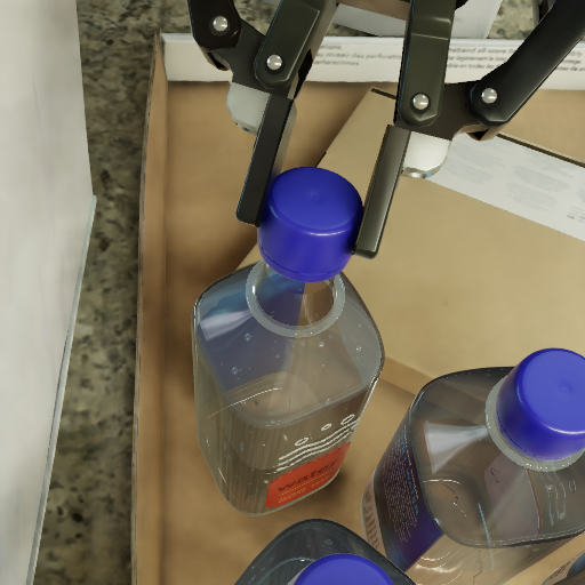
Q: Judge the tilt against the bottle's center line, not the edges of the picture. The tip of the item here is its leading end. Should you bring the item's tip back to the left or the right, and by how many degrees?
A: The right, 2°
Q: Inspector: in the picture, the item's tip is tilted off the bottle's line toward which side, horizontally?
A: Left
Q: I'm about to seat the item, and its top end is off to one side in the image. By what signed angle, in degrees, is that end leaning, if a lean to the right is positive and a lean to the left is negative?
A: 2°
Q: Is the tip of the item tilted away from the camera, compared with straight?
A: No
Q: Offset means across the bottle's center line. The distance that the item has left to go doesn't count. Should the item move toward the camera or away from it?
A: toward
